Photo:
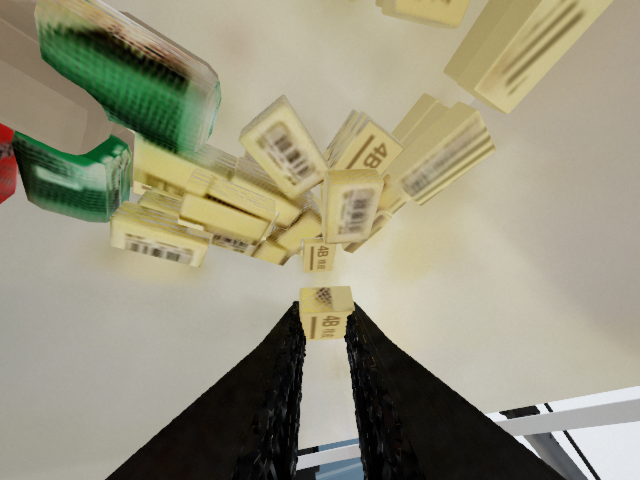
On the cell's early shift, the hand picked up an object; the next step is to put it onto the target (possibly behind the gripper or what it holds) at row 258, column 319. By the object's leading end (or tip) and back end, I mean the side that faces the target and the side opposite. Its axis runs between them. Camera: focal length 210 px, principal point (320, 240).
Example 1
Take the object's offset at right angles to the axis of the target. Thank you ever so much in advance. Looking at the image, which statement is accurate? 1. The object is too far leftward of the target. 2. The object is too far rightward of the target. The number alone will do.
1

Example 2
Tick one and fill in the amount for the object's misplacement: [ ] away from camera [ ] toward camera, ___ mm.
Toward camera, 4.1 mm

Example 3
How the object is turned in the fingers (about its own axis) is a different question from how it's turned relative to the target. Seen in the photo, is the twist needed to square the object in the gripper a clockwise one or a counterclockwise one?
It's a counterclockwise twist.

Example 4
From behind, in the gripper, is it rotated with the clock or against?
with

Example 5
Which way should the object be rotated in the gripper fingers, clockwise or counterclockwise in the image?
Counterclockwise

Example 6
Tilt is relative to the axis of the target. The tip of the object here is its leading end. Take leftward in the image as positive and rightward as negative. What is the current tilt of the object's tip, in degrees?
-3°
